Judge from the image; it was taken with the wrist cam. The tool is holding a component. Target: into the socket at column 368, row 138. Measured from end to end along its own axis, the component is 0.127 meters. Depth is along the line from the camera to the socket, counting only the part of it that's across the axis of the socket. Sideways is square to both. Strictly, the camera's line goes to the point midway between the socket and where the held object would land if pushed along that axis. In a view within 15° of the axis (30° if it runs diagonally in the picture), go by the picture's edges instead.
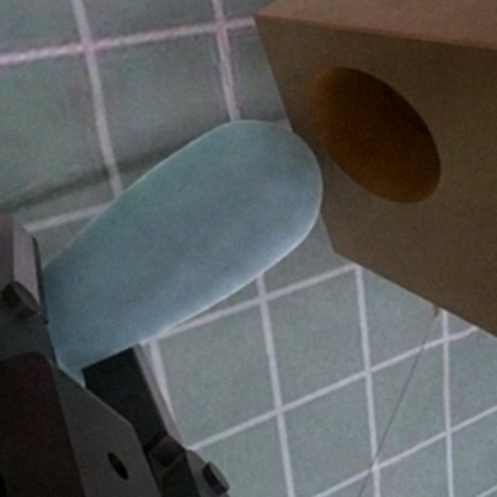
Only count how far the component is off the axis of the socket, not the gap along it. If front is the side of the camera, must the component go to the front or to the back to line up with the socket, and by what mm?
To the front, 20.3 mm.

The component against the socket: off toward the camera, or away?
away

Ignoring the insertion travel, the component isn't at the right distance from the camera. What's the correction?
Bring it closer to the camera.

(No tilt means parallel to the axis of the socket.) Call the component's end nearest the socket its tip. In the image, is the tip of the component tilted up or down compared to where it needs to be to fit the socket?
down

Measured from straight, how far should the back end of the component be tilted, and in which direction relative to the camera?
5.8°, toward the camera

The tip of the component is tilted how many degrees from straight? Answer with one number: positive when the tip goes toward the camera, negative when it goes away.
+5.8°
